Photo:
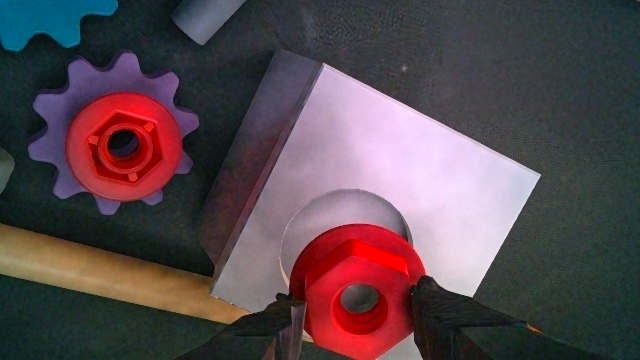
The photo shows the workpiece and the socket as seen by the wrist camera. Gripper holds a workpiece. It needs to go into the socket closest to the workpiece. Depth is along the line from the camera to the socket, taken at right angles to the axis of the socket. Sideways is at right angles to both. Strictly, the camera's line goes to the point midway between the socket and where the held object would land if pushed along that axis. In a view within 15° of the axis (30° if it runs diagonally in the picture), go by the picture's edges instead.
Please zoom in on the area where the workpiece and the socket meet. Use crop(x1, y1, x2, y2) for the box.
crop(240, 50, 550, 360)
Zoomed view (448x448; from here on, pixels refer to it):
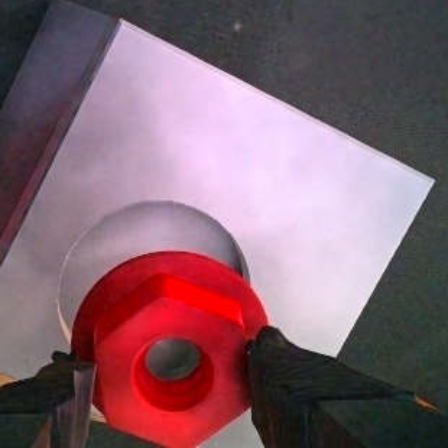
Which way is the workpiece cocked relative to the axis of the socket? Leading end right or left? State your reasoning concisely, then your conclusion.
Leading end at (170, 344)
10 mm back along its center line: (173, 368)
If it were straight, that would be at (179, 366)
The difference has a component of 6.0 px left
At about 6.15 px/mm, that's 6.0 / 6.15 = 1.0 mm
Its back end leans asin(1.0 / 10) = 6° that way, so its leading end points right
=> Right
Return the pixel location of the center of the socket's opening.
(154, 295)
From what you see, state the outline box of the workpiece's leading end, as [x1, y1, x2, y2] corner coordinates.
[71, 249, 270, 435]
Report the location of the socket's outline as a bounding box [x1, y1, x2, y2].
[57, 200, 250, 387]
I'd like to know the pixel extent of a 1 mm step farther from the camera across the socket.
4.8
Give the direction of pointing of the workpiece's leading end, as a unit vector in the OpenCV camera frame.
[0.02, -0.22, 0.98]
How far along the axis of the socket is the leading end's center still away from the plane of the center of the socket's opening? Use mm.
26.1 mm
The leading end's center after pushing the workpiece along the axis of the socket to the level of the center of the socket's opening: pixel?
(152, 298)
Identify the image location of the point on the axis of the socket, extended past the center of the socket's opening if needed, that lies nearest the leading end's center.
(172, 342)
